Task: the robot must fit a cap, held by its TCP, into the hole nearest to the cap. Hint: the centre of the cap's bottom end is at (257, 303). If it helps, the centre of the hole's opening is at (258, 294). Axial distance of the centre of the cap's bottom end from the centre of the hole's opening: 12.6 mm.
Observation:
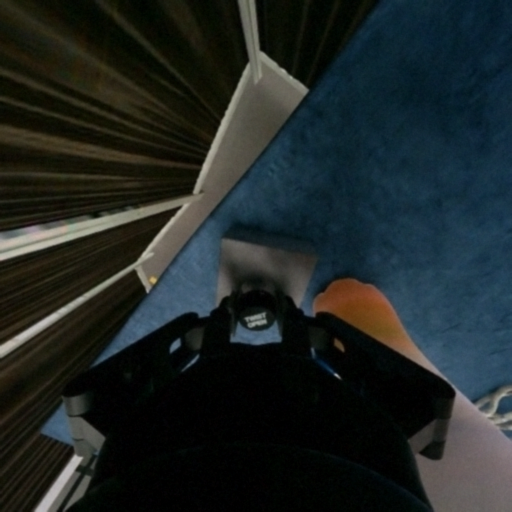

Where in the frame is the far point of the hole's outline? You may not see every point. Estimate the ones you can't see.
(256, 308)

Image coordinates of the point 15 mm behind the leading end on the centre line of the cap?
(257, 317)

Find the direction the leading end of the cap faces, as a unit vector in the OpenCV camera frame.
[0.01, -0.51, 0.86]

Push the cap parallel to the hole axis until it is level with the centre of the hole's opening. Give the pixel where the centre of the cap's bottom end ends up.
(258, 294)

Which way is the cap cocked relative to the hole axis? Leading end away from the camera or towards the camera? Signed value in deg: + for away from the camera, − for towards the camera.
-5

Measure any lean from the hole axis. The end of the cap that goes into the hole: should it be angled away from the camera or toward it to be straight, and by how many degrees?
Away from the camera, 5°

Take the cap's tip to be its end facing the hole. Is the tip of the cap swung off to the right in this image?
No.

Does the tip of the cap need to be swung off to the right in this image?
Yes.

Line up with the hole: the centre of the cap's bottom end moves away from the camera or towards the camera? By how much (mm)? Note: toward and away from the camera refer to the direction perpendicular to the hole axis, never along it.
towards, 0.1 mm

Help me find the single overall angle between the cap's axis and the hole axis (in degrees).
7°
